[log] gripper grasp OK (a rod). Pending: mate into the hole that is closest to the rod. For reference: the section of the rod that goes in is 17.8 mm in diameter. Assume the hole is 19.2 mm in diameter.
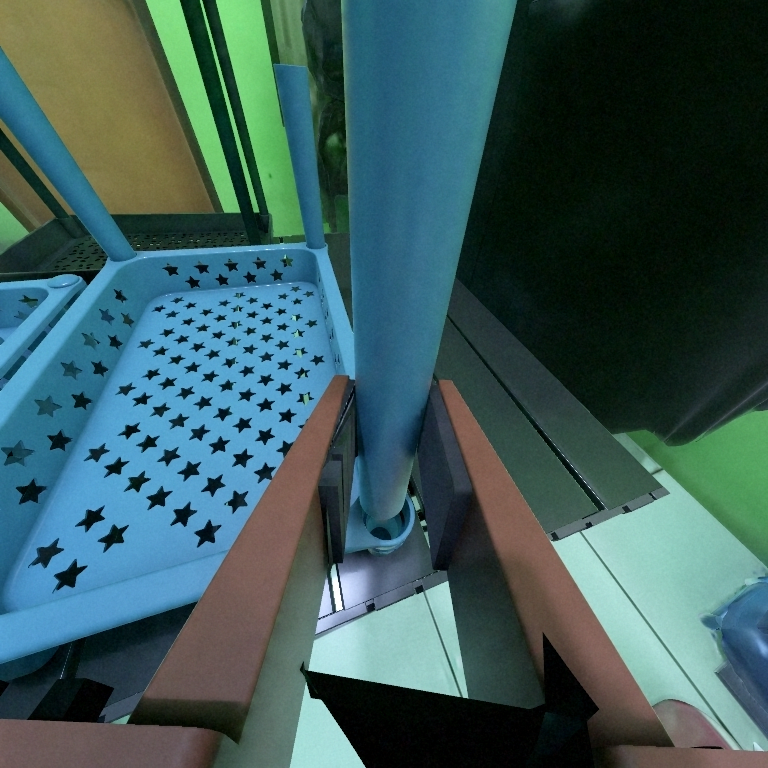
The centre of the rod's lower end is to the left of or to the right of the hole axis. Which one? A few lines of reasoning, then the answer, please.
Bottom at (381, 498), hole at (386, 512)
Gap along the axis ≈ 6.2 mm
Pushed straight in, it lands at (381, 502)
Its miss has a component of 5.0 px to the left
Scale that way ≈ 2.44 px/mm
Offset = 5.0 / 2.44 = 2.0 mm
Answer: Left

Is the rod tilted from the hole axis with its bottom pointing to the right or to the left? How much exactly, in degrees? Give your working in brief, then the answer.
Bottom at (381, 498)
50 mm back along its center line: (390, 402)
If it were straight, that would be at (391, 438)
The difference has a component of 0.2 px to the right
At about 3.83 px/mm, that's 0.2 / 3.83 = 0.1 mm
Its tail end leans asin(0.1 / 50) = 0° that way
Answer: 0°

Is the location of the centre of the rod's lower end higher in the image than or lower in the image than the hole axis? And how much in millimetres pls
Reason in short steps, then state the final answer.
Bottom at (381, 498), hole at (386, 512)
Gap along the axis ≈ 6.2 mm
Pushed straight in, it lands at (381, 502)
Its miss has a component of 9.3 px toward the top of the picture
Scale that way ≈ 2.64 px/mm
Offset = 9.3 / 2.64 = 3.5 mm
Answer: 3.5 mm higher

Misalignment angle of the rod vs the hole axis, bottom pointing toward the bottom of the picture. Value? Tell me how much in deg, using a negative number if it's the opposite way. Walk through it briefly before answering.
Bottom at (381, 498)
50 mm back along its center line: (390, 402)
If it were straight, that would be at (391, 438)
The difference has a component of 38.9 px toward the top of the picture
At about 3.29 px/mm, that's 38.9 / 3.29 = 11.8 mm
Its tail end leans asin(11.8 / 50) = 14° that way, so its bottom points toward the bottom of the picture
Answer: 14

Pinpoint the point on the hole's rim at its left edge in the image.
(362, 511)

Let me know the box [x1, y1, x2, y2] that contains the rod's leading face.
[359, 478, 404, 521]

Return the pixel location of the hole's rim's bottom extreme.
(386, 540)

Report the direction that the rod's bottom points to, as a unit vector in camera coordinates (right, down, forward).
[-0.05, 0.80, 0.60]

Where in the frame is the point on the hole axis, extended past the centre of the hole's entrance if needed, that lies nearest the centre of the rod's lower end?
(387, 508)

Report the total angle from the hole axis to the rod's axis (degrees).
14
